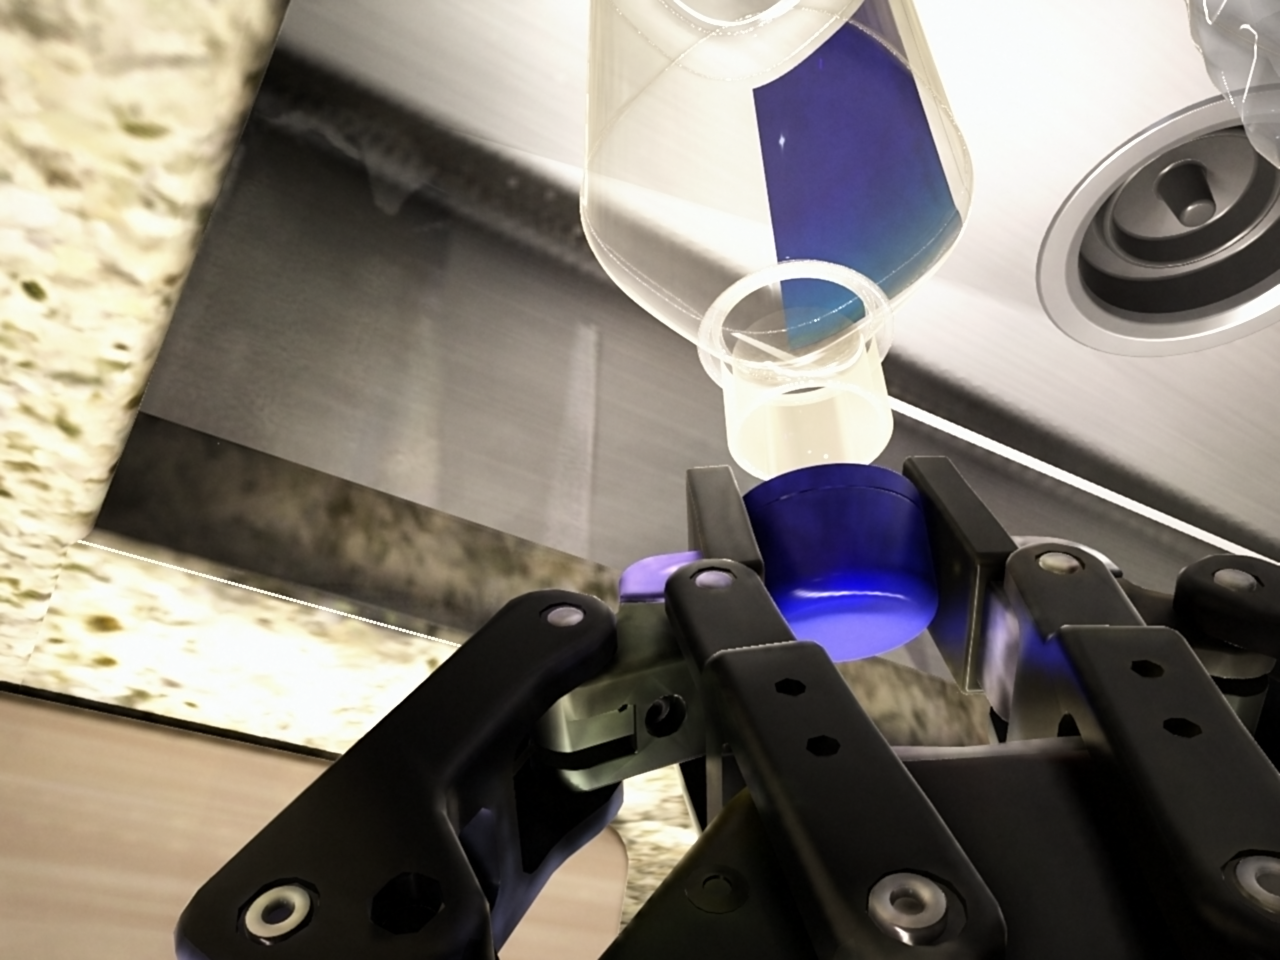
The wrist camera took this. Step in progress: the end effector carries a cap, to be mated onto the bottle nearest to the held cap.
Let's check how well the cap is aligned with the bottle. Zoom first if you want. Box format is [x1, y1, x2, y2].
[580, 300, 1030, 750]
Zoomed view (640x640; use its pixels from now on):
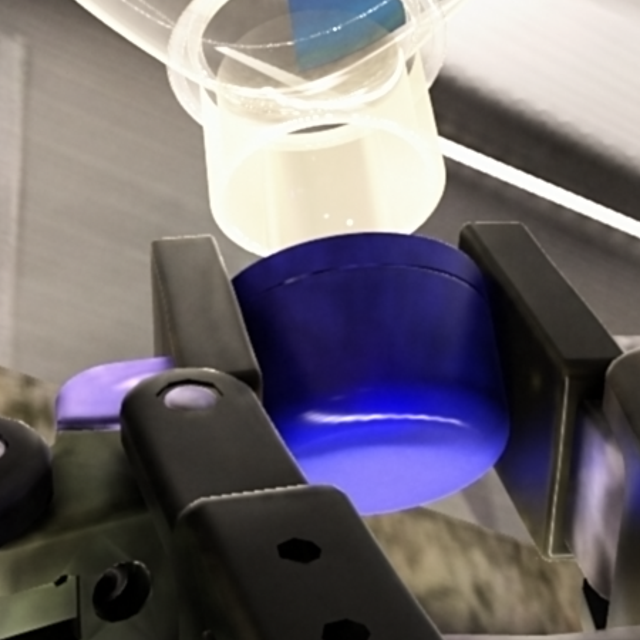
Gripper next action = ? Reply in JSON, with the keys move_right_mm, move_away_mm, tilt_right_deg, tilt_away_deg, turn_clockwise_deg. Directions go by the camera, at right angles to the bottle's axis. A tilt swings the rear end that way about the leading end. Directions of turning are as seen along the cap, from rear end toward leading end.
{"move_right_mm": -0.2, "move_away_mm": -10.3, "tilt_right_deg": -1, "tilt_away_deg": -6, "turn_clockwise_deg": 0}
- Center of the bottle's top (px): (326, 191)
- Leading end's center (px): (345, 305)
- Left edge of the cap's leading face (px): (211, 325)
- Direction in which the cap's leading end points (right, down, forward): [-0.05, -0.84, 0.54]
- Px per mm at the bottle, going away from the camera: 5.9
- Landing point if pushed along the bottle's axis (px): (336, 248)
